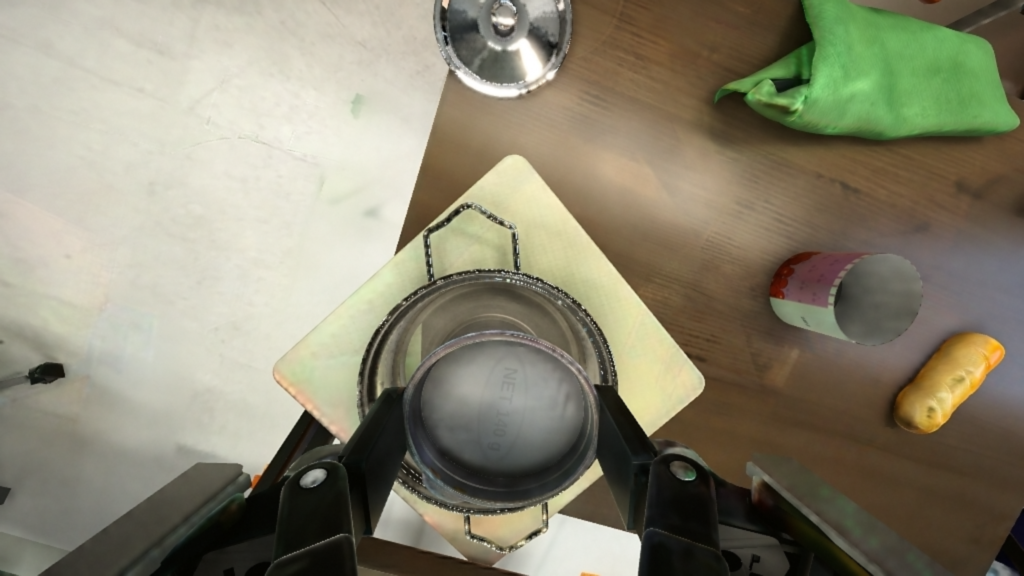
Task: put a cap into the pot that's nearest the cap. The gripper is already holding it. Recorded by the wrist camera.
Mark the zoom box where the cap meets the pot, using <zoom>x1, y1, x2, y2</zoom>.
<zoom>310, 126, 760, 576</zoom>
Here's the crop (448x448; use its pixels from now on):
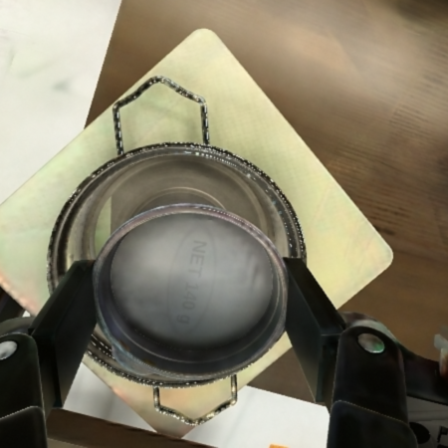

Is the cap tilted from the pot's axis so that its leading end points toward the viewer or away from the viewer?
toward

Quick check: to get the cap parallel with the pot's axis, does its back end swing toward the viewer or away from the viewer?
toward

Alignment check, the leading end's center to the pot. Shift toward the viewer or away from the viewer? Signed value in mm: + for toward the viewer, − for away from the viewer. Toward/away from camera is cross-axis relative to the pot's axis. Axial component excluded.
-0.2

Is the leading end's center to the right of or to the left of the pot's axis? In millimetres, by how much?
right, 4.3 mm

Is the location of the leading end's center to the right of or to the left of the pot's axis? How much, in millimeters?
right, 4.3 mm

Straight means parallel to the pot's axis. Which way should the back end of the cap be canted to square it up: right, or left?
It should be canted right.
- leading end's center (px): (191, 283)
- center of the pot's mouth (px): (179, 271)
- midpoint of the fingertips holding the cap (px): (189, 274)
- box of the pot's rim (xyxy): [51, 147, 301, 383]
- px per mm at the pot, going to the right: 2.6
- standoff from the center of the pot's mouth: 10.0 mm
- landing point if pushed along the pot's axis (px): (190, 270)
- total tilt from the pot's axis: 9 deg
